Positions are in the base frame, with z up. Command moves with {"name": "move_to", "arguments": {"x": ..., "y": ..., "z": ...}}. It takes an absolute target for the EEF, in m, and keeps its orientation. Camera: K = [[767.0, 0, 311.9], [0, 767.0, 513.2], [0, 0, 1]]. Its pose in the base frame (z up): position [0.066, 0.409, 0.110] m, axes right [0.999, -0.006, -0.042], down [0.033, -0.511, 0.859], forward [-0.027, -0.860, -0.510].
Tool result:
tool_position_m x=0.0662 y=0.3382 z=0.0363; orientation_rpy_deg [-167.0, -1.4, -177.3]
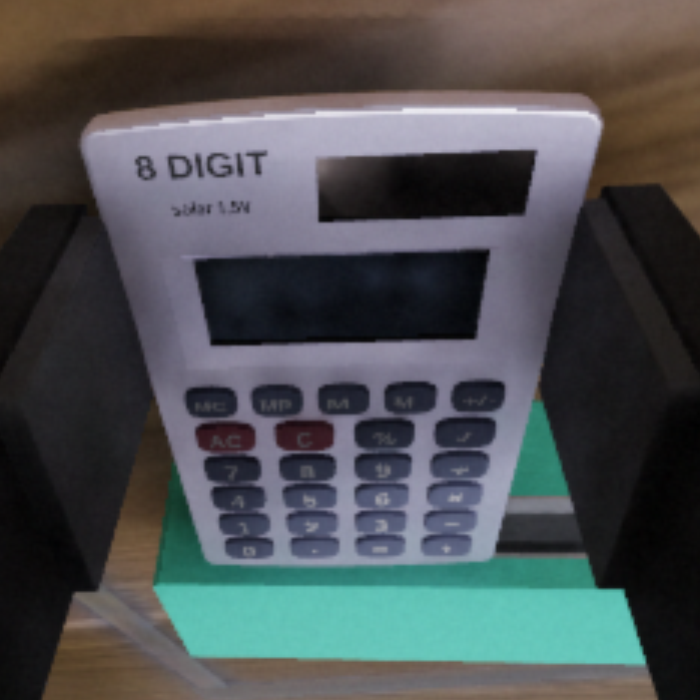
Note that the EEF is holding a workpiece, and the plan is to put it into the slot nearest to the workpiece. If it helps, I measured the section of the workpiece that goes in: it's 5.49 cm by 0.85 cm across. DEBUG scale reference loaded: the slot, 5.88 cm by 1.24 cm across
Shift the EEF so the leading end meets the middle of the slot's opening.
{"name": "move_to", "arguments": {"x": 0.0926, "y": 0.3376, "z": 0.0286}}
